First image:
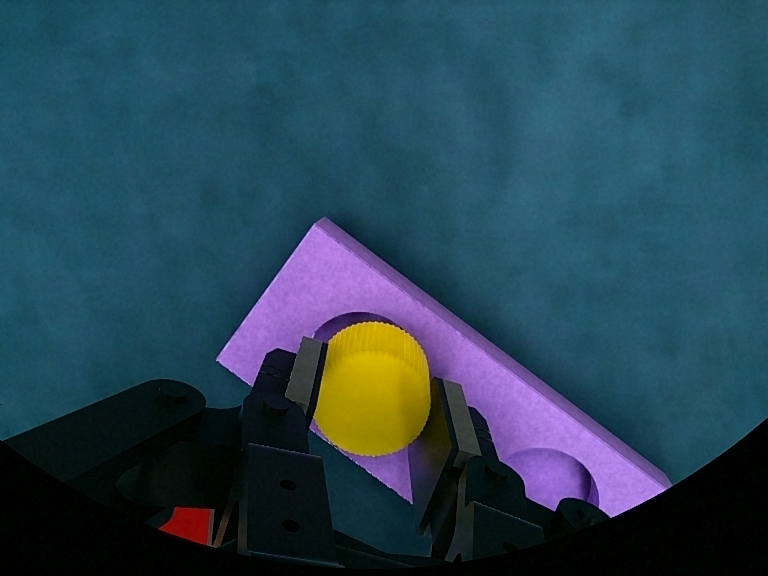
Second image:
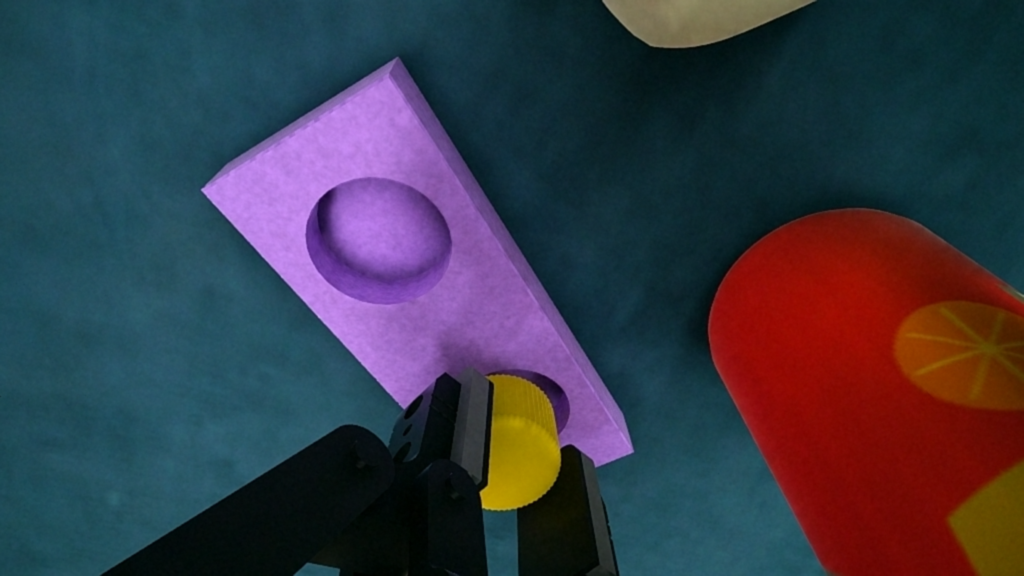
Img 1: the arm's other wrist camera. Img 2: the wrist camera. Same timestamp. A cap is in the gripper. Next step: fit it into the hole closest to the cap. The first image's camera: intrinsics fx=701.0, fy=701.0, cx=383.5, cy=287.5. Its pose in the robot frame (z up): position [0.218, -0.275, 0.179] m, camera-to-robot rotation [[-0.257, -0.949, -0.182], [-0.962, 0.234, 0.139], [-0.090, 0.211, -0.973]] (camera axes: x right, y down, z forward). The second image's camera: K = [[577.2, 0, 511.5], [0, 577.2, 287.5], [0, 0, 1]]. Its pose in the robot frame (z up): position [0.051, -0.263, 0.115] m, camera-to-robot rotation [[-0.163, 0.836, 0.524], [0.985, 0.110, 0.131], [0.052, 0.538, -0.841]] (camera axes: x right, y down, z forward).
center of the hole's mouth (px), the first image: (361, 369)
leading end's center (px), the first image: (373, 372)
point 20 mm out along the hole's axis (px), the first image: (351, 396)
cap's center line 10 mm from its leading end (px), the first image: (371, 390)
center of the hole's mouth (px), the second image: (511, 414)
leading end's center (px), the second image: (499, 420)
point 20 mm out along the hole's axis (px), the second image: (515, 472)
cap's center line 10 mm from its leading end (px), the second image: (500, 444)
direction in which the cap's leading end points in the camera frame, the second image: [-0.04, -0.40, 0.91]
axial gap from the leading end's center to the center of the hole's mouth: 3.1 mm
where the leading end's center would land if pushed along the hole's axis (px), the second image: (499, 411)
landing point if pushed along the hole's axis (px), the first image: (374, 368)
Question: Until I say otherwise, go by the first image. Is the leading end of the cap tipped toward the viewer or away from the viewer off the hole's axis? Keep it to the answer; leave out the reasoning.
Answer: toward
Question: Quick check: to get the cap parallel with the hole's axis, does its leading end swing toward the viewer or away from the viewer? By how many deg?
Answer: 6.2 degrees away
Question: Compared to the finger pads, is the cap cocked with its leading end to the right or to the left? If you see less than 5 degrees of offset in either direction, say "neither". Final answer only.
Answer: neither
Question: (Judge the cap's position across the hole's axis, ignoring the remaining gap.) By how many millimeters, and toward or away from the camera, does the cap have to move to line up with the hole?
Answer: 1.6 mm away from the camera.
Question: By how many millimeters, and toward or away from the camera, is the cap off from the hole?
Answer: 1.6 mm toward the camera.
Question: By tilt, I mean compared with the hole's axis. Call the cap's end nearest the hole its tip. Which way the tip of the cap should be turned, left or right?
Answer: It should be turned to the right.
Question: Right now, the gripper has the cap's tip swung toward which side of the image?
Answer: Left
